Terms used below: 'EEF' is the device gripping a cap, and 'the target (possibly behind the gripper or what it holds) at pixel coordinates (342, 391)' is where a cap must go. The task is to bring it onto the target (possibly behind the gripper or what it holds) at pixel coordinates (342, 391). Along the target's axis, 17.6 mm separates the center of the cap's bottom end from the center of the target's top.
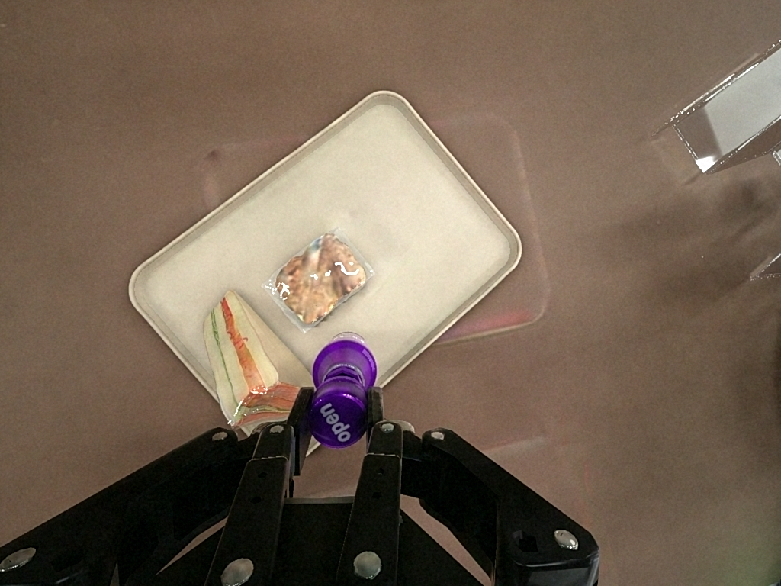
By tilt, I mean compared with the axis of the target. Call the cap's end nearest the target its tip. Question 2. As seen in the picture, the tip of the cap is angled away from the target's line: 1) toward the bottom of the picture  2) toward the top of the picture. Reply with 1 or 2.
2
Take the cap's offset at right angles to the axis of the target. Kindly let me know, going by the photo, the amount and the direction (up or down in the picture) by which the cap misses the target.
Down, 1.8 mm
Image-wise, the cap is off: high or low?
Low
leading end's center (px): [341, 403]
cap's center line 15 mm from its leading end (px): [338, 418]
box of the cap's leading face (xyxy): [312, 376, 369, 430]
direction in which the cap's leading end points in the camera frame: [-0.07, -0.13, 0.99]
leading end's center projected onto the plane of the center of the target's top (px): [342, 394]
